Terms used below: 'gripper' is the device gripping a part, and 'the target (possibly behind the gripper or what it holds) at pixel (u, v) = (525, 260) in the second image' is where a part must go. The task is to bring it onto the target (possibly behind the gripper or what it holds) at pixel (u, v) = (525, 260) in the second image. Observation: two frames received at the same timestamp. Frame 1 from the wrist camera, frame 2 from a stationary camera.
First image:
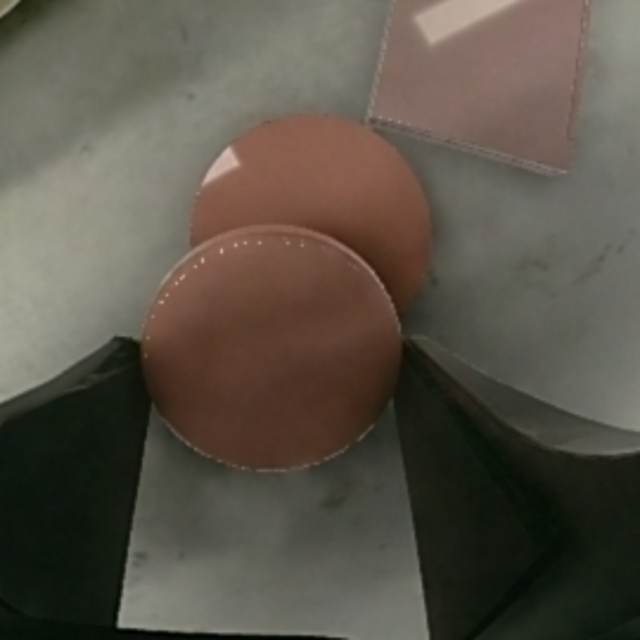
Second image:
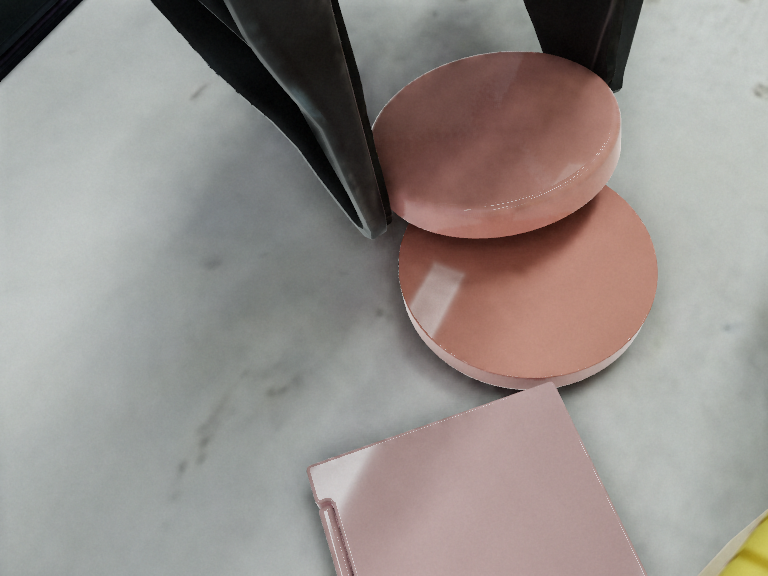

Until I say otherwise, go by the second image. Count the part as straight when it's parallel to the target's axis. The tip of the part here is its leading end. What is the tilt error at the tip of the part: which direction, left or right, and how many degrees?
Right, 9°
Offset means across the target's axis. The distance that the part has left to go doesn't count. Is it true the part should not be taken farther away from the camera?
Yes
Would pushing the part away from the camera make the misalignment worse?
Yes
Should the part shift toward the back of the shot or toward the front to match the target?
Toward the front
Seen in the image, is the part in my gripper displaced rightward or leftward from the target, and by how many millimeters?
Leftward, 9.1 mm
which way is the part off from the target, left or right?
left
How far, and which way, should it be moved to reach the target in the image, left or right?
9.1 mm right
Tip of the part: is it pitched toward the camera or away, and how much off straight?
Toward, 10°
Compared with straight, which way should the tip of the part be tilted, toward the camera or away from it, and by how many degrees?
Away from the camera, 10°
